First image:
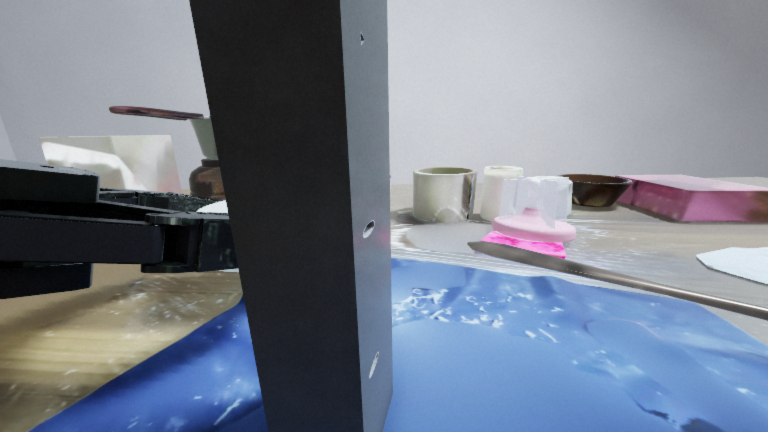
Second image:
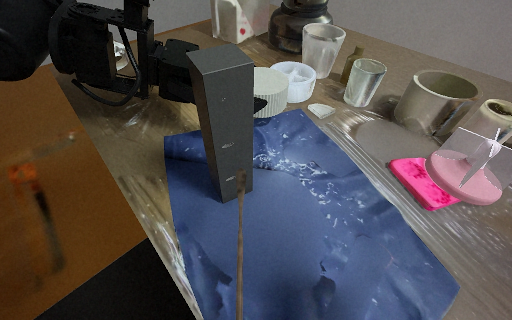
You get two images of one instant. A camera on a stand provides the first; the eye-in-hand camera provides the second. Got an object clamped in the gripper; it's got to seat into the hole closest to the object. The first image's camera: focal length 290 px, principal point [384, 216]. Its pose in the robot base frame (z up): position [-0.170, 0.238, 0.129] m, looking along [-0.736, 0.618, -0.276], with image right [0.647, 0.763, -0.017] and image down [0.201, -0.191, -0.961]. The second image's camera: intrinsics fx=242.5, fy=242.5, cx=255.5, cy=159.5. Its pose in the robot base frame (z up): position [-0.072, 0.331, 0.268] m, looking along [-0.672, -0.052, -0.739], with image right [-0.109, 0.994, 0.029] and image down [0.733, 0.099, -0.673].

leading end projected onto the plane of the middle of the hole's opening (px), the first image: [369, 235]
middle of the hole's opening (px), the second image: [227, 145]
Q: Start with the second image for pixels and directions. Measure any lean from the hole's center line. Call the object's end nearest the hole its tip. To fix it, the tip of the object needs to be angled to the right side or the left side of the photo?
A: It needs to be angled to the left side.
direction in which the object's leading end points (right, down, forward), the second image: [-0.03, -0.73, 0.68]
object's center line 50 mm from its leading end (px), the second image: [240, 216]
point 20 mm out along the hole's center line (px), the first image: [433, 233]
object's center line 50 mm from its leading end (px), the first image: [729, 304]
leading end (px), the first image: [468, 243]
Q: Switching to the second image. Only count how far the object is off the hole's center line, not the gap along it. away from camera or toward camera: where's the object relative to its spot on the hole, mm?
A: away from camera, 1.9 mm
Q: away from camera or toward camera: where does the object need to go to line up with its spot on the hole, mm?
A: toward camera, 1.9 mm
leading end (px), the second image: [241, 167]
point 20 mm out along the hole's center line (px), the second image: [236, 158]
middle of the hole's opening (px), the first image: [369, 228]
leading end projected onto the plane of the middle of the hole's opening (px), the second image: [227, 147]
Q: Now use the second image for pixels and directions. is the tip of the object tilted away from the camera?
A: yes
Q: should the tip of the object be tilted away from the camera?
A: no
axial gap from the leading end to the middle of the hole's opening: 30.2 mm
